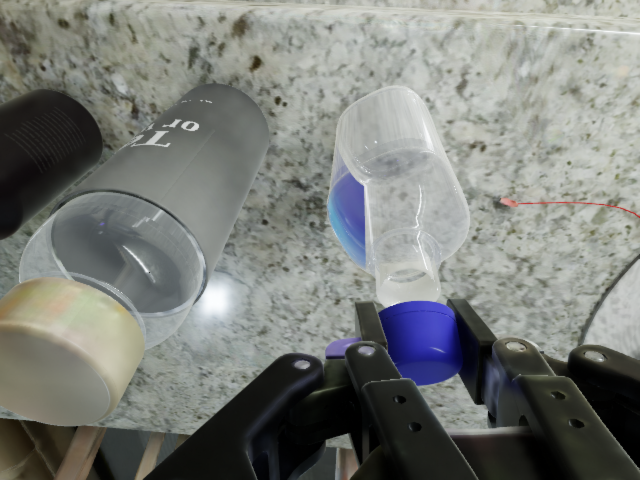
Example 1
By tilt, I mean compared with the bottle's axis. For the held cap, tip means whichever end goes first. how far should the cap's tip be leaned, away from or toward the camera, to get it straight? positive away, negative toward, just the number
+18.4°
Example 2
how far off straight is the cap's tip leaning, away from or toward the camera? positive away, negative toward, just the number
-18.4°
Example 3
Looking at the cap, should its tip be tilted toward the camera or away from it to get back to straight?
away
